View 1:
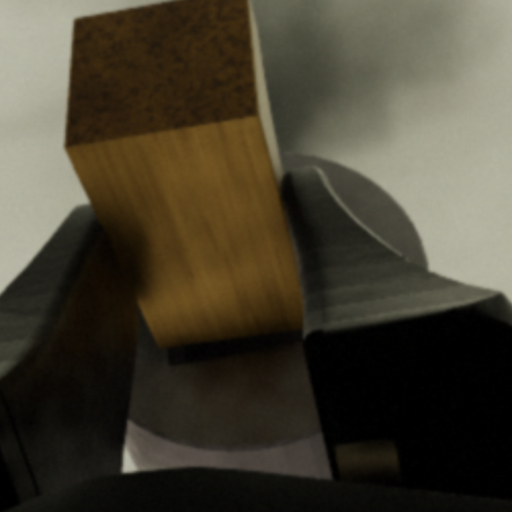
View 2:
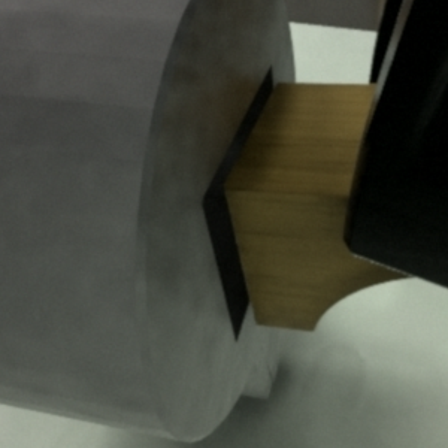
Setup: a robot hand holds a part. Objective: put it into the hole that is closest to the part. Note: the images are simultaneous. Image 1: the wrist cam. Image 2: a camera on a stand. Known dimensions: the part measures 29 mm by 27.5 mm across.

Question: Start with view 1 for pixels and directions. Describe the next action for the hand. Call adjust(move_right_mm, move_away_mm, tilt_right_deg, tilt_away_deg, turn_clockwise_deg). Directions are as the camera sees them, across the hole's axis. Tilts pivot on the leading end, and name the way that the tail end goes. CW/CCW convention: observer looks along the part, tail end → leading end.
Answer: adjust(2.2, -1.9, 1, 4, -4)

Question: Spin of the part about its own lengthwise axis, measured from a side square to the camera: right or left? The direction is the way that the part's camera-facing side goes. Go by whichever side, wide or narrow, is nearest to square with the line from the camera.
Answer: Left
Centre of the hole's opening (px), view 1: (246, 282)
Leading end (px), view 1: (231, 273)
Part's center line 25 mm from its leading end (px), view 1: (204, 194)
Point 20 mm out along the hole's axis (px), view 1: (225, 214)
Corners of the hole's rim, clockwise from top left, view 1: (160, 236), (316, 205), (344, 334), (168, 366)
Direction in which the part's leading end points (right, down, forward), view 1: [0.23, 0.68, 0.70]
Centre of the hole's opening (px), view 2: (254, 203)
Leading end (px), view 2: (266, 201)
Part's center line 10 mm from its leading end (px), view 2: (328, 205)
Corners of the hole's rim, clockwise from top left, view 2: (271, 62), (281, 204), (236, 344), (200, 201)
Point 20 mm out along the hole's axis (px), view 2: (383, 219)
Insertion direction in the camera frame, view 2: [-0.98, -0.12, 0.14]
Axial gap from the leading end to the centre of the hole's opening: 1.3 mm
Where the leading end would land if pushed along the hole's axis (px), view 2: (258, 200)
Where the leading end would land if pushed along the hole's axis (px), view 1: (232, 277)
